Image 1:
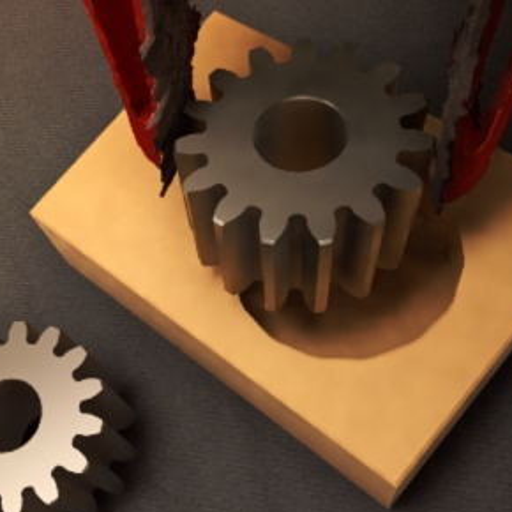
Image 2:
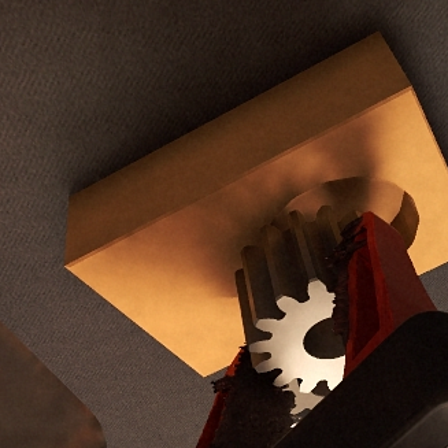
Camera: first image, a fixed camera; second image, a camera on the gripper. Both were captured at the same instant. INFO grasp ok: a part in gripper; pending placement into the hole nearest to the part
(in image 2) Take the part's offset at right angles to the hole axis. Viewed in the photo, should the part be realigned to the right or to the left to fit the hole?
Right
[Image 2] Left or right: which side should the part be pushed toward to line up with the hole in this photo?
right
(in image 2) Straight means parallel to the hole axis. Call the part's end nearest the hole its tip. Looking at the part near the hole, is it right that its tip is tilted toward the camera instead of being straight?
No
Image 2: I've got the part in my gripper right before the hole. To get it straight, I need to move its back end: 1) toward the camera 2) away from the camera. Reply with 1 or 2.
2
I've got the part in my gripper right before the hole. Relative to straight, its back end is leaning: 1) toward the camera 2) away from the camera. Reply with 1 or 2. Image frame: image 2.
1
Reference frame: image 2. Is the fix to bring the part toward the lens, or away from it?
Toward the lens, 2 mm.
